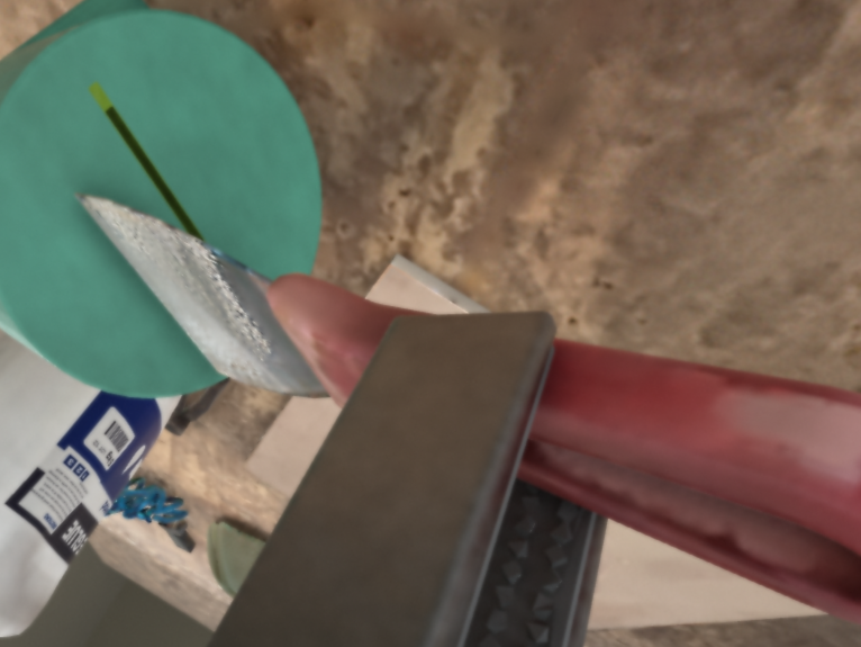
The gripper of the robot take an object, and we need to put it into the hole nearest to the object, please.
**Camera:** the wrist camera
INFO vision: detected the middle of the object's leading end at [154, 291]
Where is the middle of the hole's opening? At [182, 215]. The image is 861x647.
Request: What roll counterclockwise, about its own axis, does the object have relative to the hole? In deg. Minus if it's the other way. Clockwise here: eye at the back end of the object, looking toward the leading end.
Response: 0

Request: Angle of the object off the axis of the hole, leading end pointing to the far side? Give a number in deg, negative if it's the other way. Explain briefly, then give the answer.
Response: If it were straight, the object would be seen about 29° from end-on
It's seen about 26° from end-on
Its back end leans 29 - 26 = 3° to the near side, so its leading end points to the far side
So: 3

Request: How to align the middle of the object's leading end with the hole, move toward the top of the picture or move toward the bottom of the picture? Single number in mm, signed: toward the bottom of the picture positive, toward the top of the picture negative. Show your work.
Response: Leading end at [154, 291], hole at [182, 215]
Gap along the axis ≈ 3.7 mm
Pushed straight in, it lands at [149, 289]
Its miss has a component of 79.3 px toward the bottom of the picture
Scale that way ≈ 2.92 px/mm
Offset = 79.3 / 2.92 = 27.2 mm
So: -27.2

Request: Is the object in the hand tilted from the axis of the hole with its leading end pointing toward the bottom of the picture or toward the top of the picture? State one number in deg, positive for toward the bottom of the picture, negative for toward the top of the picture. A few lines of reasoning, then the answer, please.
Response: Leading end at [154, 291]
50 mm back along its center line: [230, 316]
If it were straight, that would be at [239, 319]
The difference has a component of 2.1 px toward the top of the picture
At about 3.6 px/mm, that's 2.1 / 3.6 = 0.6 mm
Its back end leans asin(0.6 / 50) = 1° that way, so its leading end points toward the bottom of the picture
So: 1

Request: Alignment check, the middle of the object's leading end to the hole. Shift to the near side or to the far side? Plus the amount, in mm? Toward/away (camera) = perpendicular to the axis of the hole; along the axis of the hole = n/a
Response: far side, 6.3 mm

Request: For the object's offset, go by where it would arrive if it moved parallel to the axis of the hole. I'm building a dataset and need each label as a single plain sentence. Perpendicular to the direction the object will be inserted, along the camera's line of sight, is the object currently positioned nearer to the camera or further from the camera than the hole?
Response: It is positioned nearer to the camera.
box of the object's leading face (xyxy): [74, 193, 220, 372]
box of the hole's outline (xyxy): [110, 107, 240, 304]
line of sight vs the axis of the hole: 30°
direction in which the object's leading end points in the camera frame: [-0.59, -0.17, 0.79]
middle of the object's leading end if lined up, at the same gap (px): [187, 216]
